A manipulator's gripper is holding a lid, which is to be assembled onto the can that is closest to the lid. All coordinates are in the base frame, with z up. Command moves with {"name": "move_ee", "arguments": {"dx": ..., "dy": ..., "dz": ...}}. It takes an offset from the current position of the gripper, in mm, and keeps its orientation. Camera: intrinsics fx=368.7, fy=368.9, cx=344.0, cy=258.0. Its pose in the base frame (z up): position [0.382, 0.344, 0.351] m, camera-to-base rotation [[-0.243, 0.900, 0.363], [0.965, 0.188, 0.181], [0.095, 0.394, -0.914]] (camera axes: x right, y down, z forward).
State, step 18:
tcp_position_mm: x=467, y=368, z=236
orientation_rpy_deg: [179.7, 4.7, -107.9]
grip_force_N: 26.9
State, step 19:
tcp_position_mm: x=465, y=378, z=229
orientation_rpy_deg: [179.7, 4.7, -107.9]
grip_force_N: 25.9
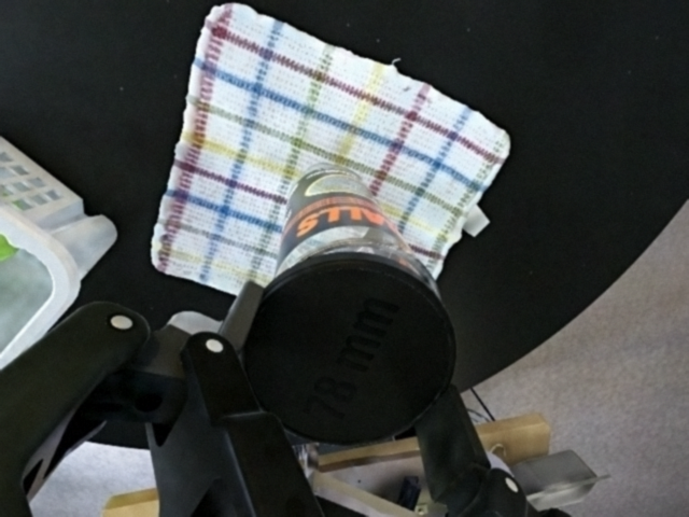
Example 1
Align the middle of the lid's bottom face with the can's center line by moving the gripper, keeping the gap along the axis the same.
{"name": "move_ee", "arguments": {"dx": -2, "dy": 5, "dz": 0}}
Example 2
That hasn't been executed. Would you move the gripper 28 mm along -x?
{"name": "move_ee", "arguments": {"dx": -28, "dy": 0, "dz": 0}}
